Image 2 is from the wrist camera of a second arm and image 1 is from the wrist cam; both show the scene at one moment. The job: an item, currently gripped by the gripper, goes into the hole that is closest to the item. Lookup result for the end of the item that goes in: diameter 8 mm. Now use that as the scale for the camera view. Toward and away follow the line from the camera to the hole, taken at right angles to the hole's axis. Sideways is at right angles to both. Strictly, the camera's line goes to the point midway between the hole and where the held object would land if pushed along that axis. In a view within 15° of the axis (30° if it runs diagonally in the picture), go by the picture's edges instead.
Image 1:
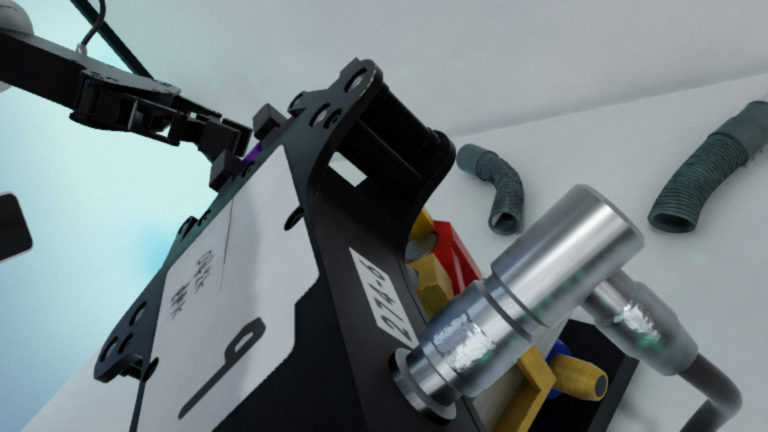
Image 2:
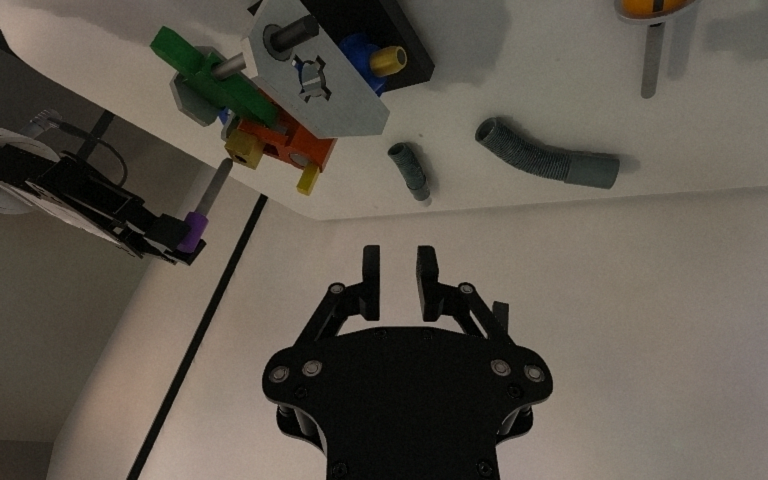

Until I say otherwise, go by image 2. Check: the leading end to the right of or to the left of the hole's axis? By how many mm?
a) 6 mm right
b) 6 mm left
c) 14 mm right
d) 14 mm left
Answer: b

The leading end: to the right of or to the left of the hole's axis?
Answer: left

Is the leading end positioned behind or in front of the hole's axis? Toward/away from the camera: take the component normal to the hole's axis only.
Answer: behind

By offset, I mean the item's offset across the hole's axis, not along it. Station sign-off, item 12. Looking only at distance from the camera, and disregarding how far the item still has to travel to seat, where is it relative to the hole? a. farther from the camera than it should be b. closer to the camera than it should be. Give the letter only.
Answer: a

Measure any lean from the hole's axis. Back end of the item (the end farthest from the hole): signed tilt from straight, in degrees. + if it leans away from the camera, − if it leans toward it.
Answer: -16°
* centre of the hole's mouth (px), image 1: (407, 279)
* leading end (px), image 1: (415, 285)
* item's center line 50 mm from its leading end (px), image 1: (313, 198)
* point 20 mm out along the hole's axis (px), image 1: (381, 243)
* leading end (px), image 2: (229, 159)
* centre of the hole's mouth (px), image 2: (240, 158)
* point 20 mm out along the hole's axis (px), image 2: (228, 182)
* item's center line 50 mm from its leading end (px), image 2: (200, 214)
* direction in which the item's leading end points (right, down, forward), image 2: [0.18, -0.85, 0.49]
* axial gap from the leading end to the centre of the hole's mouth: 2 mm
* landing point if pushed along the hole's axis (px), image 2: (230, 157)
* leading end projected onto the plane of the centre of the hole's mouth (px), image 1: (417, 289)
